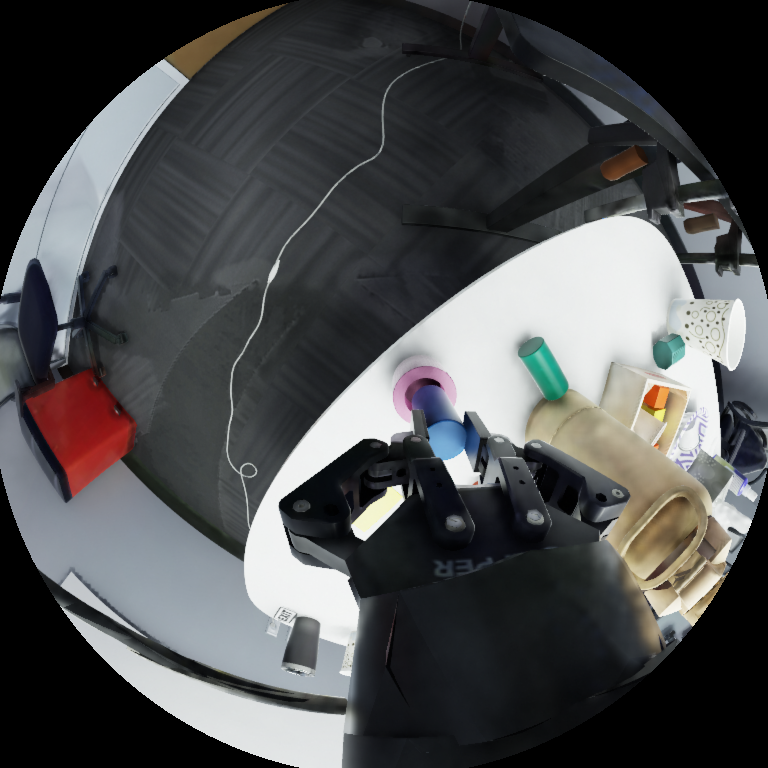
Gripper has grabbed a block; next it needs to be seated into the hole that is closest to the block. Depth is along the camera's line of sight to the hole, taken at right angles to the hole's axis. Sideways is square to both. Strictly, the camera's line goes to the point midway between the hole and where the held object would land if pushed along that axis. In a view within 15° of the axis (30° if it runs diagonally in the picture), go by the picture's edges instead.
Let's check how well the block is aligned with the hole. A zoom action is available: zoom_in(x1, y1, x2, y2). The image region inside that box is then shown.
zoom_in(370, 340, 480, 450)
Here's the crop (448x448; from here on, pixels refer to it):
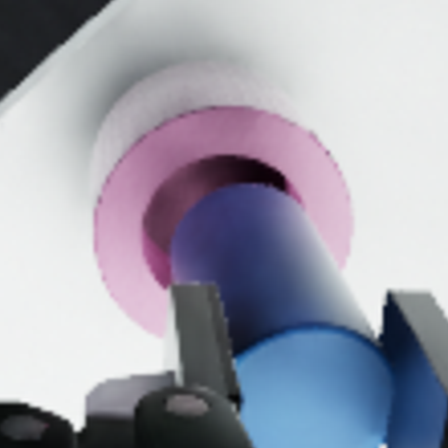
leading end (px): [243, 251]
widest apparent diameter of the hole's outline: 169 px
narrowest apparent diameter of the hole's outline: 154 px
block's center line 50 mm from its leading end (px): [289, 376]
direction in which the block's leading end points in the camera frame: [0.01, -0.33, 0.94]
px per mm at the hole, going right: 5.0
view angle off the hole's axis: 22.1°
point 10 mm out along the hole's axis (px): [231, 253]
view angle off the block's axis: 24.7°
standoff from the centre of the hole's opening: 3.1 mm
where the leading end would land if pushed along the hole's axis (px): [241, 245]
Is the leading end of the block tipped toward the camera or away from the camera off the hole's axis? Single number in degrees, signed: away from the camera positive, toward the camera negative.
-1.5
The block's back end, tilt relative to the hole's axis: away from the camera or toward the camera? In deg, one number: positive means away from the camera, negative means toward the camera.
1.5
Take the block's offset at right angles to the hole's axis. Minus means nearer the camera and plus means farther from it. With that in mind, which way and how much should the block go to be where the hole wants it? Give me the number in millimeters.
-3.3 mm
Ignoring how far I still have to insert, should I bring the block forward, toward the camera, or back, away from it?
I should bring it forward.
